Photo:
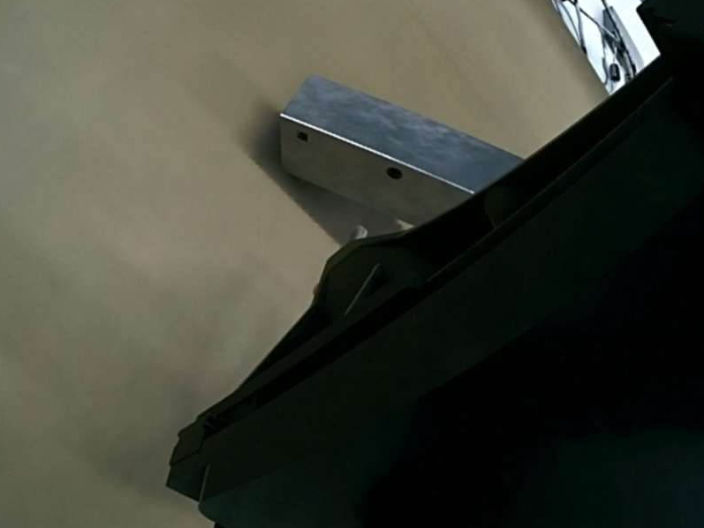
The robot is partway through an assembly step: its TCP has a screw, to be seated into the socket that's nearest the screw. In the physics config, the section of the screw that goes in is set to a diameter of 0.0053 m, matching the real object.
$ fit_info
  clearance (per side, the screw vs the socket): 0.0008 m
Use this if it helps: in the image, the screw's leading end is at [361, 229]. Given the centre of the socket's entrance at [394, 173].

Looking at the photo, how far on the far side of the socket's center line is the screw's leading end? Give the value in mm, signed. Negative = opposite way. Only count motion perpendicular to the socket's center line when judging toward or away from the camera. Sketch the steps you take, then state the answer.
Leading end at [361, 229], socket at [394, 173]
Gap along the axis ≈ 31.8 mm
Pushed straight in, it lands at [393, 162]
Its miss has a component of 9.3 px to the near side
Scale that way ≈ 1.59 px/mm
Offset = 9.3 / 1.59 = 5.8 mm
Final answer: -5.8

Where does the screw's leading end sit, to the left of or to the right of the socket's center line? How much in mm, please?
2.1 mm left
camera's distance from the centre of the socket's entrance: 18.1 cm
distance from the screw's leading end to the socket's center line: 6.2 mm
